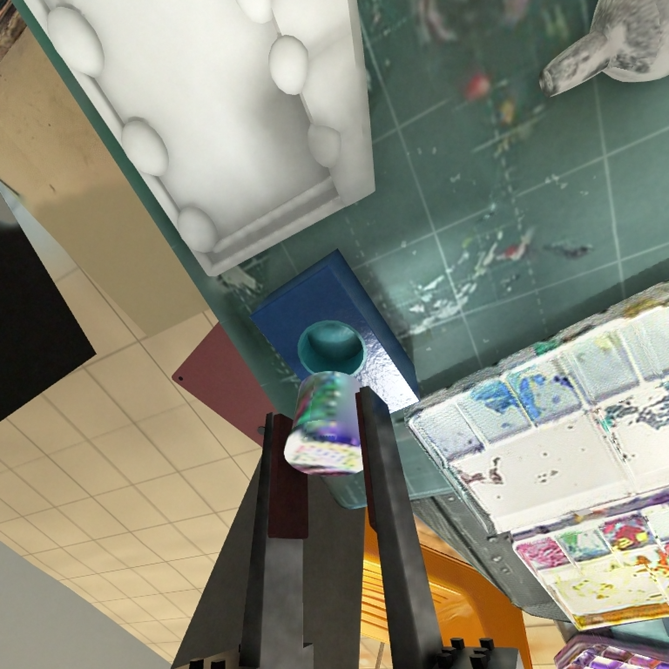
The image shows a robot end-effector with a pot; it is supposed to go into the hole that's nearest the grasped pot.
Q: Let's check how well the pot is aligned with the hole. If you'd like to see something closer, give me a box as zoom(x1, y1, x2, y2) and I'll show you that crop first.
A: zoom(220, 300, 440, 520)
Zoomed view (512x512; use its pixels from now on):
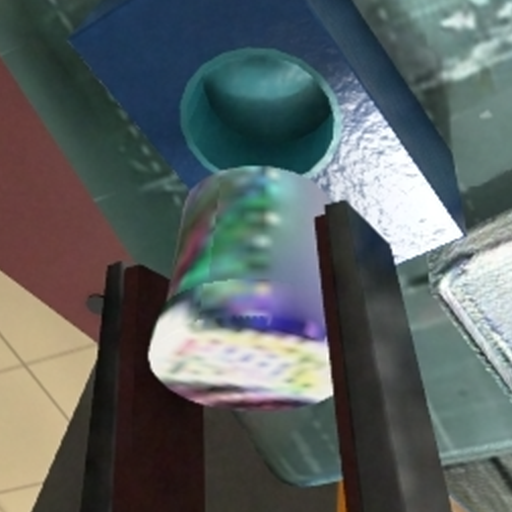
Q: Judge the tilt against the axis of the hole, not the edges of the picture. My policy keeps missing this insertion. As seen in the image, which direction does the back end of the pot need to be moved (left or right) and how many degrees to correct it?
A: Left, 9 degrees
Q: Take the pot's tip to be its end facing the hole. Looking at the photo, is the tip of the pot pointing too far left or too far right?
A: It's pointing too far left.
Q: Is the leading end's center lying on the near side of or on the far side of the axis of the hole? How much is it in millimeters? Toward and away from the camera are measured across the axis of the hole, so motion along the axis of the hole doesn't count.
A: Far side, 6 mm
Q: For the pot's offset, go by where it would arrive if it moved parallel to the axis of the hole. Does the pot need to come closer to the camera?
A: Yes.
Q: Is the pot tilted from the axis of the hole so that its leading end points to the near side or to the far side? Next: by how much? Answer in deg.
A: Near side, 16°
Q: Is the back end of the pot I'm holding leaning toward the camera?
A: No.
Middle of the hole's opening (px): [259, 122]
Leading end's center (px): [258, 212]
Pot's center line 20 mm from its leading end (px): [254, 309]
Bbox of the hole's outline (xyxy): [187, 55, 333, 183]
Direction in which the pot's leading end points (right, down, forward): [0.03, -0.70, 0.72]
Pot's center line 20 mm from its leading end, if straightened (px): [241, 285]
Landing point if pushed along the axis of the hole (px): [272, 151]
